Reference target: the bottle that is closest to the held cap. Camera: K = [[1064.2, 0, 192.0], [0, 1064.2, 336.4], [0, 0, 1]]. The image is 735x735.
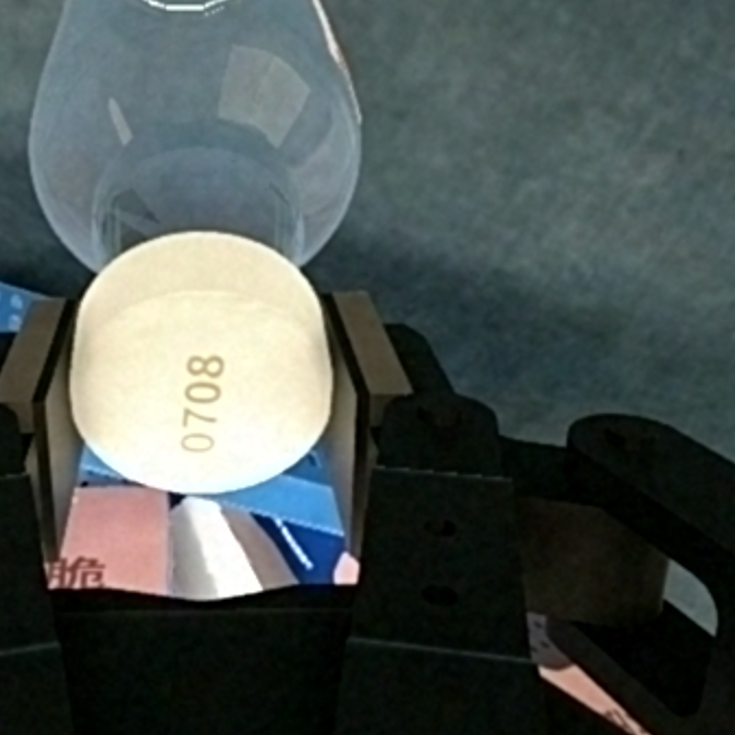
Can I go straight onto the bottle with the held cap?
Not yet. Shift the held cap 2 mm to the near side. Then push it straight on.
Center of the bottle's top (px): (198,270)
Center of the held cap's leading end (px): (199,330)
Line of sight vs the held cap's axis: 38°
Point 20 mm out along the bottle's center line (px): (201,353)
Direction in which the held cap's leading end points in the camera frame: [-0.01, -0.62, 0.78]
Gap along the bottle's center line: 12 mm
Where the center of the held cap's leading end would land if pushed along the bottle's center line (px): (198,282)
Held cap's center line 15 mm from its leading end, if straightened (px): (201,399)
